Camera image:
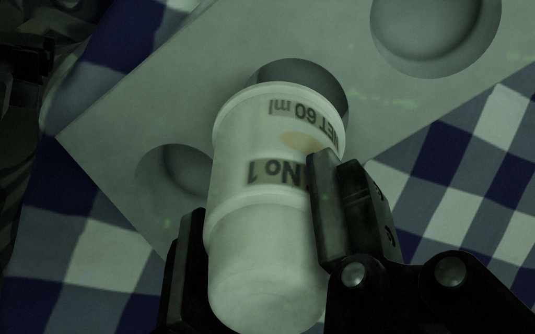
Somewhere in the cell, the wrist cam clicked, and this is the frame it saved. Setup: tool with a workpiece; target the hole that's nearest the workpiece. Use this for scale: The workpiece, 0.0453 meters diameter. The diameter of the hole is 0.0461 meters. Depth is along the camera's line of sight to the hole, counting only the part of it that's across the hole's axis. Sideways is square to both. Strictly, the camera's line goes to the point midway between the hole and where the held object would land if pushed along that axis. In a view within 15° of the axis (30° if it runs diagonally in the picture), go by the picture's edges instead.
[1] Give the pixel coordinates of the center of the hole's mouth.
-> (292, 113)
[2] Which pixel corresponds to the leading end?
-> (278, 138)
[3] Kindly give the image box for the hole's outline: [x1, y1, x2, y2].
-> [238, 58, 348, 164]
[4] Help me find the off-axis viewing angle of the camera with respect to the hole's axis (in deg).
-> 19 deg
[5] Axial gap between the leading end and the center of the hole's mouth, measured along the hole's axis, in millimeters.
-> 37.8 mm
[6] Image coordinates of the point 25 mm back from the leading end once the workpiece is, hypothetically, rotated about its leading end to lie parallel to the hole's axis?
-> (265, 167)
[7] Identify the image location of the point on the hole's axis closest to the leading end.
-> (277, 146)
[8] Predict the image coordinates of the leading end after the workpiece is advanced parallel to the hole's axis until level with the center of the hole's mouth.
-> (293, 107)
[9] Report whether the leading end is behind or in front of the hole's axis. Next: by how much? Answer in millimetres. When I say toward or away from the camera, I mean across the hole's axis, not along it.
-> In front, 2.6 mm
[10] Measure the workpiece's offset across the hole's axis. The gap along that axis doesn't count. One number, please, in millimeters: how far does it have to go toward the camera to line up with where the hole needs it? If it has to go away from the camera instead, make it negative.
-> -2.6 mm
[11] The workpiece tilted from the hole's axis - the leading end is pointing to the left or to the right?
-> Left
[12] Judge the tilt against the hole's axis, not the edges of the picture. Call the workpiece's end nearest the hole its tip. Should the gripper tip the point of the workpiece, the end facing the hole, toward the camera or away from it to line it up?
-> Away from it
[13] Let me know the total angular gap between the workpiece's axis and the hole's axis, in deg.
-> 16 deg
